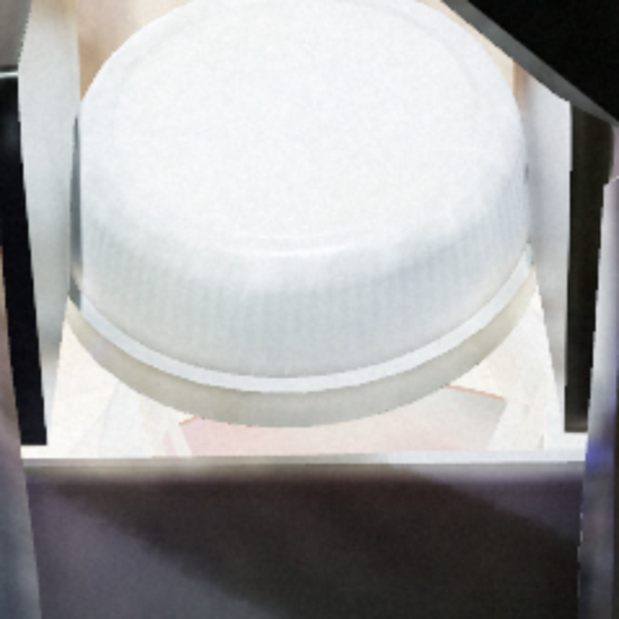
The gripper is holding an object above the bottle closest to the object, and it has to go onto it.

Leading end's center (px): (297, 249)
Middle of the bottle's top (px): (337, 372)
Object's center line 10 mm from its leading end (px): (292, 129)
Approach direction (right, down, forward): [0.11, 0.61, 0.79]
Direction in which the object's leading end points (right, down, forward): [0.07, 0.75, 0.66]
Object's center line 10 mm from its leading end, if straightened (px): (287, 153)
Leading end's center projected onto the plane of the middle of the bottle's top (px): (301, 292)

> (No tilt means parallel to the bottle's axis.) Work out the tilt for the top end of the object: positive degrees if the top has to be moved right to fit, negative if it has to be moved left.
-2°

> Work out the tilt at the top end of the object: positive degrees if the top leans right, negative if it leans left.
+2°

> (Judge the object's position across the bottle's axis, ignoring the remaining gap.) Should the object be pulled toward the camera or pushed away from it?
pulled

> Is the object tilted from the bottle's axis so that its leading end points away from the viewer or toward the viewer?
Toward
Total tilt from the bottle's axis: 11°
